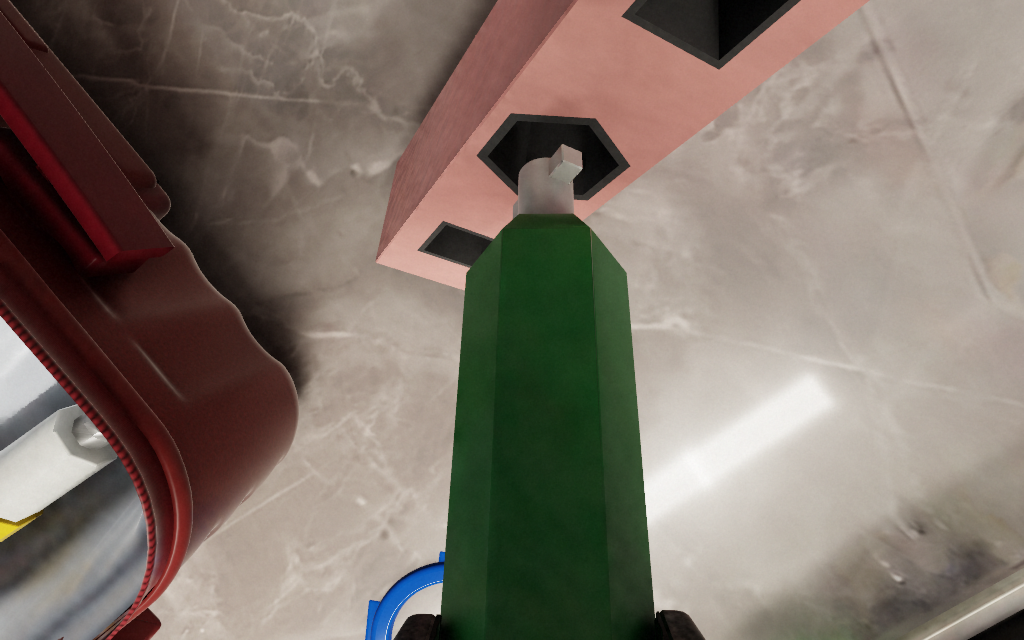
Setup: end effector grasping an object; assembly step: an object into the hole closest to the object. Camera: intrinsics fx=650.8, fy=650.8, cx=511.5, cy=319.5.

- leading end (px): [545, 176]
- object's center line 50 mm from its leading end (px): [546, 379]
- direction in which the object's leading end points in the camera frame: [0.02, -0.85, 0.52]
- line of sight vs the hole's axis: 54°
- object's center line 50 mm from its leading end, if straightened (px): [520, 393]
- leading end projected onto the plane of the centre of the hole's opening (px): [550, 132]

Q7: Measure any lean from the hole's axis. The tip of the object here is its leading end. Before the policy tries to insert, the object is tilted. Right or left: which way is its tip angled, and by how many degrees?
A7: Left, 5 degrees

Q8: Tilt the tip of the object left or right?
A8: Right

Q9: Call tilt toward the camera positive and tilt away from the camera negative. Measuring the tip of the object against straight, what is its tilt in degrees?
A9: -9°

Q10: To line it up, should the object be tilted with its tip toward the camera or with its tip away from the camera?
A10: Tilt it 9° with its tip toward the camera.

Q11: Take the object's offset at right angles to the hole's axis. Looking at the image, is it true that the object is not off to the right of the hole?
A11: Yes

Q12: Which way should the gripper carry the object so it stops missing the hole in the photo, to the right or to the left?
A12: It should carry it to the right.

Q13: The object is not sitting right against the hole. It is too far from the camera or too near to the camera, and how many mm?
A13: Too near to the camera, by 11 mm.

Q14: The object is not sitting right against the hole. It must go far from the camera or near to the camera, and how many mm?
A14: Far from the camera, by 11 mm.
